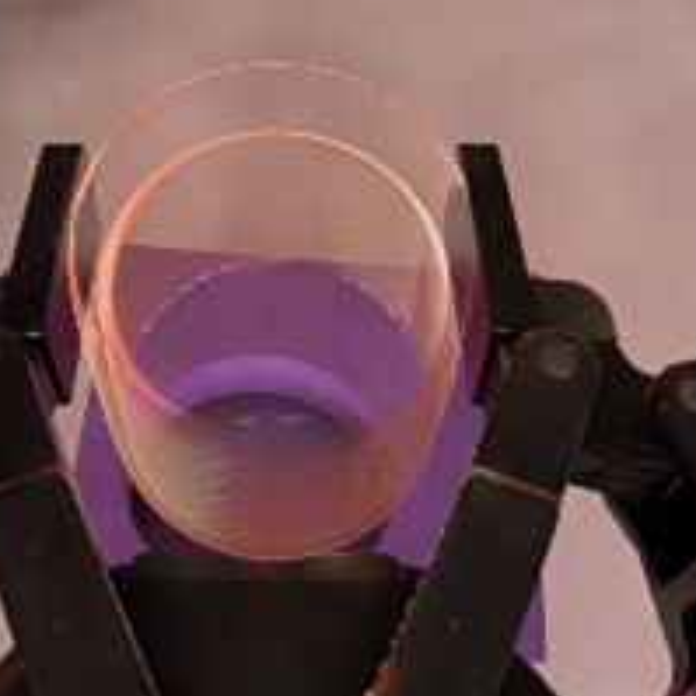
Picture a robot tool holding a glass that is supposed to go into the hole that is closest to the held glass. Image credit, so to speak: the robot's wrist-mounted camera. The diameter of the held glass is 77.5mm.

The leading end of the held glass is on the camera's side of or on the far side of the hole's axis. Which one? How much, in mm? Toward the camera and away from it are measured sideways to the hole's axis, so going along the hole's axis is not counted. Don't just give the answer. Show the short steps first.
Leading end at (274, 399), hole at (261, 471)
Gap along the axis ≈ 51.5 mm
Pushed straight in, it lands at (264, 483)
Its miss has a component of 11.0 px towards the camera
Scale that way ≈ 3.12 px/mm
Offset = 11.0 / 3.12 = 3.5 mm
Answer: camera's side, 3.5 mm
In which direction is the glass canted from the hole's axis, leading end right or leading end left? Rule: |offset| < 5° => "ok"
ok
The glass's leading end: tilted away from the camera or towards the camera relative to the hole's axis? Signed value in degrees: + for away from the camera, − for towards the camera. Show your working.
If it were straight, the glass would be seen about 29° from end-on
It's seen about 16° from end-on
Its rear end leans 29 - 16 = 13° towards the camera, so its leading end points away from the camera
Answer: 13
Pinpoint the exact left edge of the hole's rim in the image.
(125, 455)
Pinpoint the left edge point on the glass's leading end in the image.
(116, 382)
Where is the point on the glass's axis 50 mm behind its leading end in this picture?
(274, 328)
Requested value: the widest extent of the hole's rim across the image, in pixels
274 px
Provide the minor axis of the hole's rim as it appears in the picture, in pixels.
245 px
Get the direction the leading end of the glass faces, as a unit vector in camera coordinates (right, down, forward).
[0.03, 0.51, 0.86]
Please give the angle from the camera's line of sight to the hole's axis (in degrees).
24°
